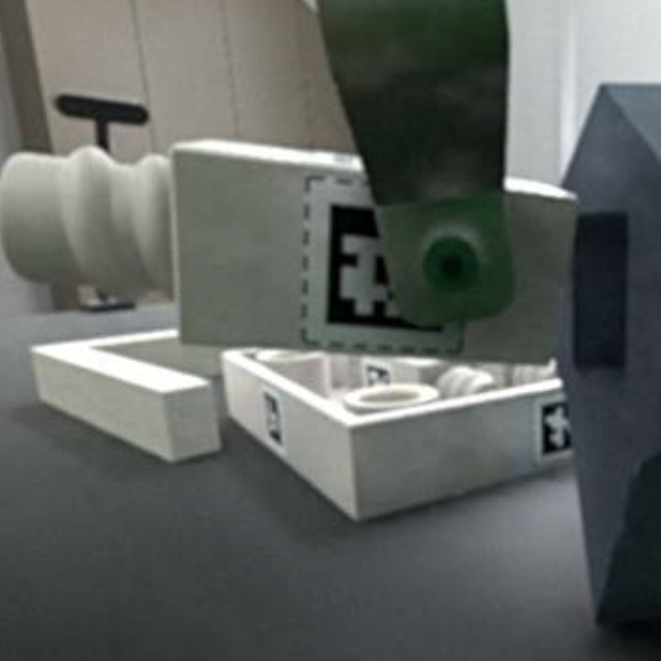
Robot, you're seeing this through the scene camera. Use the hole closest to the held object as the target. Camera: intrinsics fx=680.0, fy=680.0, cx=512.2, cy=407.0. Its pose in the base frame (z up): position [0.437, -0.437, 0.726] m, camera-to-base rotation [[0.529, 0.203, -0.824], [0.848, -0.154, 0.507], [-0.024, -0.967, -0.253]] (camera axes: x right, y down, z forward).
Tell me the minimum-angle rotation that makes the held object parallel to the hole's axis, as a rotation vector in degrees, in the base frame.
[7, -3, -2]

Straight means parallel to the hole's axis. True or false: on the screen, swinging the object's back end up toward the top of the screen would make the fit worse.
True

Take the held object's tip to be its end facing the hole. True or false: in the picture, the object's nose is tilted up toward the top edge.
False

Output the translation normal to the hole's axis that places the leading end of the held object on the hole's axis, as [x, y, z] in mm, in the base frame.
[-0.3, 0.1, -6.3]

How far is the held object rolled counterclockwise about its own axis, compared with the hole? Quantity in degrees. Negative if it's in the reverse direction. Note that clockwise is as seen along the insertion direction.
-8

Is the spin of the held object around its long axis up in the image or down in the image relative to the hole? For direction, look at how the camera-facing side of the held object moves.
Down

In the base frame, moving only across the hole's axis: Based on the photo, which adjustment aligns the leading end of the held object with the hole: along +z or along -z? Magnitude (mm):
-z, 6.3 mm

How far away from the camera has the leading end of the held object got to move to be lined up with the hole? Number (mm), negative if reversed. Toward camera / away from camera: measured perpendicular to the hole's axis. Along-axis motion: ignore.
0.8

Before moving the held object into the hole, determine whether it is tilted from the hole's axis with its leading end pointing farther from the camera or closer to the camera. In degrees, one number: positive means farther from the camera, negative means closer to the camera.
2

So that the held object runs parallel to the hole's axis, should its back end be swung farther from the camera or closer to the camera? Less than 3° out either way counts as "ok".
ok

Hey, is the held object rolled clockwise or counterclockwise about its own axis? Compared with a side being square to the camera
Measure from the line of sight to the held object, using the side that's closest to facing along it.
Clockwise
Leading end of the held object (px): (544,270)
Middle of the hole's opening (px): (596,300)
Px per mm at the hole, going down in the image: 5.1
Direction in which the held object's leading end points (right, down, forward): [0.97, 0.05, 0.25]
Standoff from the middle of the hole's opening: 10.6 mm
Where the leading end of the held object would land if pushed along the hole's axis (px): (597,268)
